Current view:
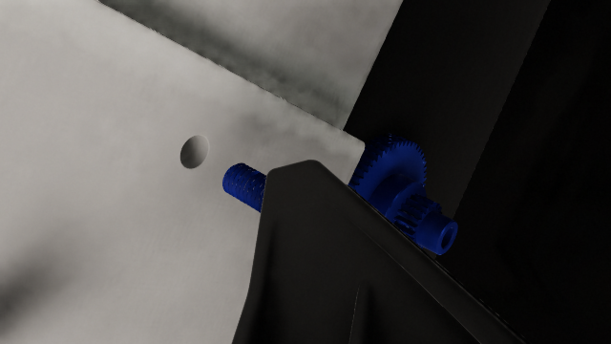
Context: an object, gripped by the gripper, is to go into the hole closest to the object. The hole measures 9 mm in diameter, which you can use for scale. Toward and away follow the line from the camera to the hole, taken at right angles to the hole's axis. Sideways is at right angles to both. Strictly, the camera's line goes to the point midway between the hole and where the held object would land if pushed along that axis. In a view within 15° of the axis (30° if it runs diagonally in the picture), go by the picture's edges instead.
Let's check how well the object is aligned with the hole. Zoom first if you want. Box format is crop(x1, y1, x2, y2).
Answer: crop(120, 100, 290, 270)
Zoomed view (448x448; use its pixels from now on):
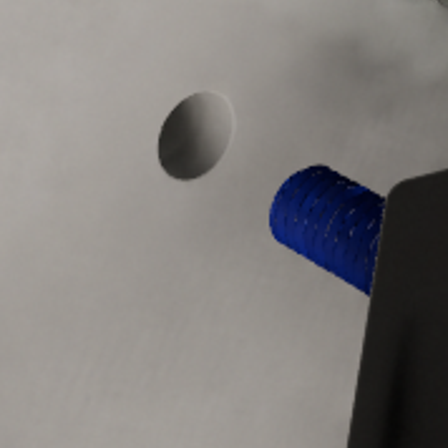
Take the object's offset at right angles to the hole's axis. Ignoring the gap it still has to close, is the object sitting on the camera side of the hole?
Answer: Yes
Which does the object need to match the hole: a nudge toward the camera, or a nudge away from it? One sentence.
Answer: It needs a nudge away from the camera.
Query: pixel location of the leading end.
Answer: [302, 204]
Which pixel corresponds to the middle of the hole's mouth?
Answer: [197, 136]
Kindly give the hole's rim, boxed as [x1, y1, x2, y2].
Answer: [159, 92, 234, 179]
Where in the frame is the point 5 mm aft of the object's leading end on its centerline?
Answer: [339, 225]
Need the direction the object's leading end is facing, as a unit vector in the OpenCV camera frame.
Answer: [-0.72, -0.37, 0.58]
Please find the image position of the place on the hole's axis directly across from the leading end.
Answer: [317, 203]
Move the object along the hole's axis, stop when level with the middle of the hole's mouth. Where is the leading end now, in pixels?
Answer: [182, 136]
